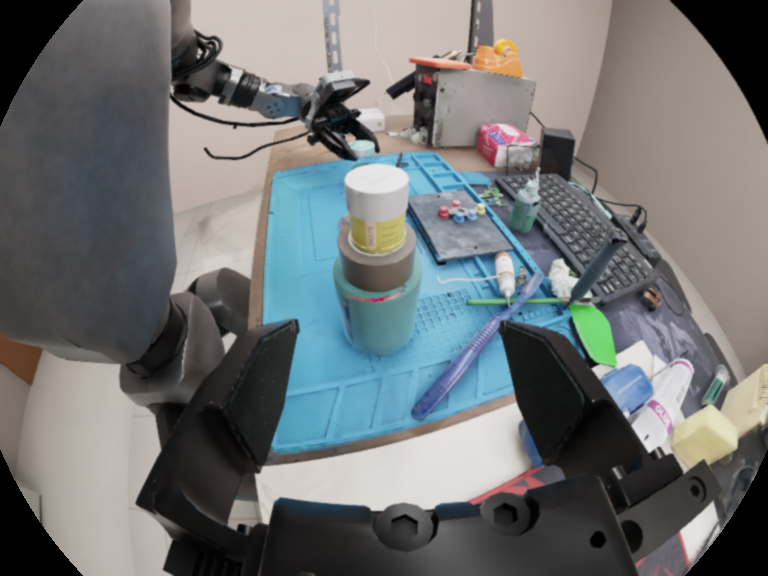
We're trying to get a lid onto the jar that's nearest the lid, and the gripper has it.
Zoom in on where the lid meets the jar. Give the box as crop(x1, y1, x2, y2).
crop(310, 110, 410, 210)
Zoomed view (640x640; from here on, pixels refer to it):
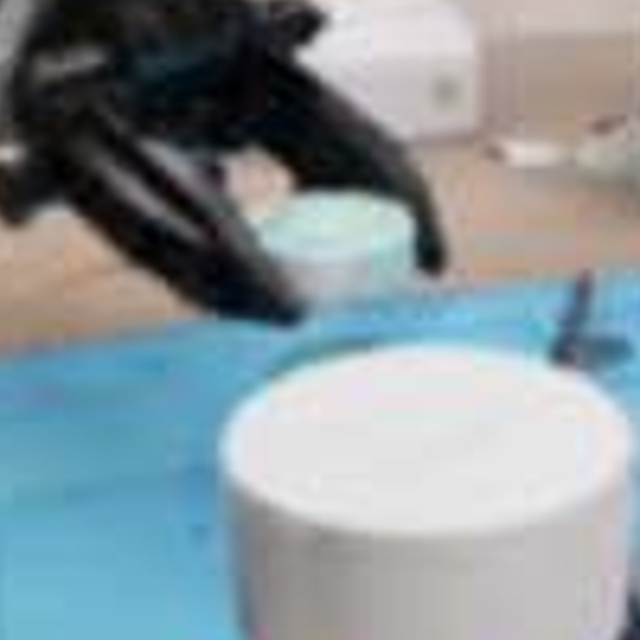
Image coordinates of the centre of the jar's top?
(340, 370)
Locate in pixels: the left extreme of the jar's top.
(267, 374)
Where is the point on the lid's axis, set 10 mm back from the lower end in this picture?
(326, 230)
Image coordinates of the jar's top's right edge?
(412, 366)
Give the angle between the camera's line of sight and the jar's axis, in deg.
64°
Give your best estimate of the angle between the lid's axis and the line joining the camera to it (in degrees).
67°
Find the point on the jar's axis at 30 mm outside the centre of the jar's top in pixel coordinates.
(334, 250)
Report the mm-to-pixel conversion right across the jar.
4.4
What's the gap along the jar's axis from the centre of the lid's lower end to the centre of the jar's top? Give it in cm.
2.41 cm
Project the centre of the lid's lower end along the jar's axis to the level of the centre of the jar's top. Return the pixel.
(333, 366)
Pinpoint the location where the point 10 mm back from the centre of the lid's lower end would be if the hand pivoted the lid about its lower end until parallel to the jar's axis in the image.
(326, 230)
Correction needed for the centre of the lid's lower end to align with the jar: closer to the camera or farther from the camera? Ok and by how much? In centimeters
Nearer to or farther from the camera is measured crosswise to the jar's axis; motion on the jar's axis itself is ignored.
Unclear from this view: probably between 1.00 cm closer and 0.50 cm farther. A closer look or another angle would help.
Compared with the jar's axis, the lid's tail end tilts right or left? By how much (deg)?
0°
